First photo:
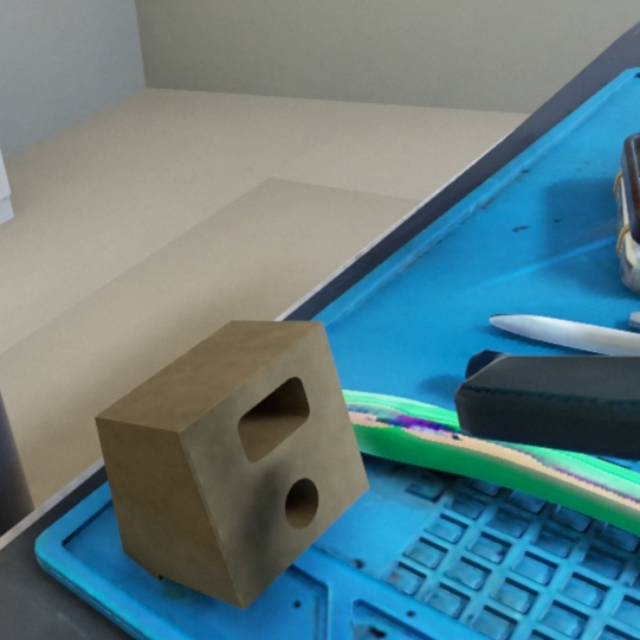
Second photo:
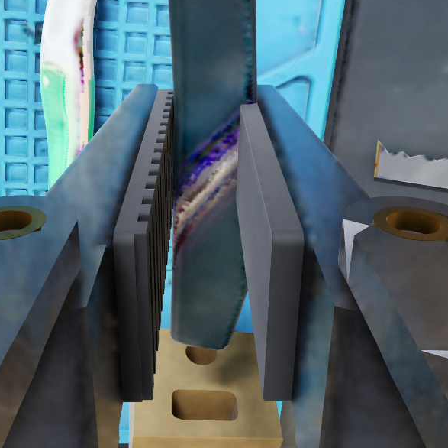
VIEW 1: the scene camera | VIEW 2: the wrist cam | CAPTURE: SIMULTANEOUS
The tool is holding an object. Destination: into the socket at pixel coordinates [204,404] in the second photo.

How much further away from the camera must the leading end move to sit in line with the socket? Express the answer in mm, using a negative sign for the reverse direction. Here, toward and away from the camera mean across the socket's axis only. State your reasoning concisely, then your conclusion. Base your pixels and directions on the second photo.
The second photo: leading end at [206, 340], socket at [204, 404]
The first photo: leading end at [464, 399], socket at [275, 419]
Let g be the gap along the axis, d the offset away from the second photo's camera, and s the offset to the right in the second photo
s ≈ -2.9 mm
In the second photo it looks 14.6 mm out along the axis: 0.59 g + 0.81 d + 0.01 s = 14.6
In the first photo it looks -6.7 mm across the axis (down is positive): 0.92 d + 0.39 s = -6.7
Solving: g = 33.1 mm, d = -6.1 mm
So: 6.1
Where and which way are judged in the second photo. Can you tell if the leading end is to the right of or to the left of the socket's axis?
Left
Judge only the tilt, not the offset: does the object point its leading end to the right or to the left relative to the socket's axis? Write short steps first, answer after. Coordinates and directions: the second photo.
Leading end at [206, 340]
50 mm back along its center line: [206, 165]
If it were straight, that would be at [241, 168]
The difference has a component of 34.4 px to the left
At about 5.12 px/mm, that's 34.4 / 5.12 = 6.7 mm
Its rear end leans asin(6.7 / 50) = 8° that way, so its leading end points to the right
So: Right
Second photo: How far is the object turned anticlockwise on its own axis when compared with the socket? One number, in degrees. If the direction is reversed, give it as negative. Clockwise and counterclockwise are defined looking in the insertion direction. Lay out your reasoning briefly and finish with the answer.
Across its leading end, its midline runs from [184, 339] to [228, 340]
Matched to the socket, that would run from [184, 341] to [228, 339]
So it's rolled about 5° clockwise
So: -5
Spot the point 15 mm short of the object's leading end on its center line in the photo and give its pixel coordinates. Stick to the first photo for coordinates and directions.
[586, 404]
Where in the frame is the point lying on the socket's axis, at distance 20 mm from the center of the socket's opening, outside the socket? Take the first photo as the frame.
[374, 433]
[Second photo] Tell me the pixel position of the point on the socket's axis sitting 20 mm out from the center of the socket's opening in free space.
[214, 359]
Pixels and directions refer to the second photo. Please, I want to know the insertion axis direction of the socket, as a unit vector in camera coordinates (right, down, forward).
[-0.14, 0.80, 0.58]
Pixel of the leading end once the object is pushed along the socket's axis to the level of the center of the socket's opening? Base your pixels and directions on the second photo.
[190, 420]
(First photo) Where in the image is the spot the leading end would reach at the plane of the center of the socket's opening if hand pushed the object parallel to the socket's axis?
[281, 383]
